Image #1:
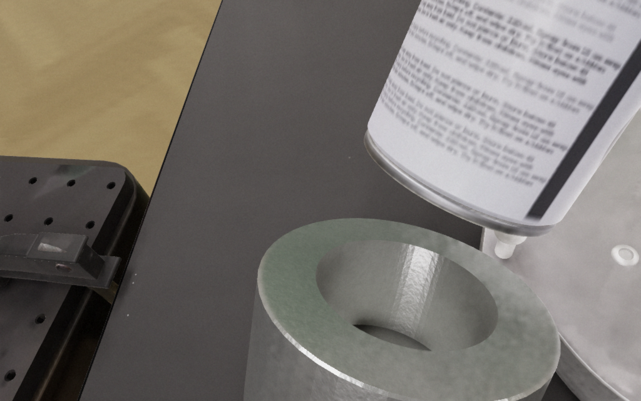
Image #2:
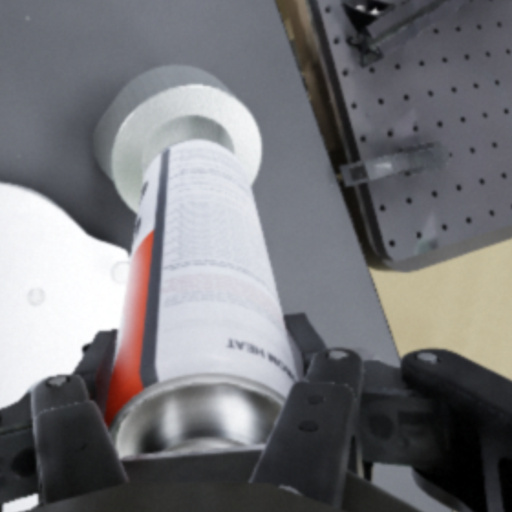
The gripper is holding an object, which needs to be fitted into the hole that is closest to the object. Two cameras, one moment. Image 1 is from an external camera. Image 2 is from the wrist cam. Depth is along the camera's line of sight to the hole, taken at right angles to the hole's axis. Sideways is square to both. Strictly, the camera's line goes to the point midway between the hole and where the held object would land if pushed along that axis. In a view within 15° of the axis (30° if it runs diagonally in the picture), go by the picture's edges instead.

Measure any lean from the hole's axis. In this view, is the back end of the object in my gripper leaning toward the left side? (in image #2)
Yes

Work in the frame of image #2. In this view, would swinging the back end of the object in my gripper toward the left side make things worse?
Yes

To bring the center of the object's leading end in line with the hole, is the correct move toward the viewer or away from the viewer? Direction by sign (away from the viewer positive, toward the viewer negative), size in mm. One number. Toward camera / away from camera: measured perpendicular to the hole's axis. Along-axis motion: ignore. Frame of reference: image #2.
5

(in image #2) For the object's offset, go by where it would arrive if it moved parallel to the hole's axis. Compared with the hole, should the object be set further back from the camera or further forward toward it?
Further back

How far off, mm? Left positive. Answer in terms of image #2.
3 mm
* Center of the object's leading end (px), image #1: (455, 177)
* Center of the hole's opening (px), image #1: (405, 286)
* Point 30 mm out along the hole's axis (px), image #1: (430, 195)
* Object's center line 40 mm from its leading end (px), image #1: (540, 24)
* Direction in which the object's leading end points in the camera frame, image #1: [-0.35, 0.83, 0.43]
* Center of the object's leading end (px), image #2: (196, 186)
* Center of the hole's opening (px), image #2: (189, 160)
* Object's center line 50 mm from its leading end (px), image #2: (198, 244)
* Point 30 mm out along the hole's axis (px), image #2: (201, 183)
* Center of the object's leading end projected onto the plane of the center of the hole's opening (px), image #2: (181, 156)
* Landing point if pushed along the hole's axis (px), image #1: (420, 295)

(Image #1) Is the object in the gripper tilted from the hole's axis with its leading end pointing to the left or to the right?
Left

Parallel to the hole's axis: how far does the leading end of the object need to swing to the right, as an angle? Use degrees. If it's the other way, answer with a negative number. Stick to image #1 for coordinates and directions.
12

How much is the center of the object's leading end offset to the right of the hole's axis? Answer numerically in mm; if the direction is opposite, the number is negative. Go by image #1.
5
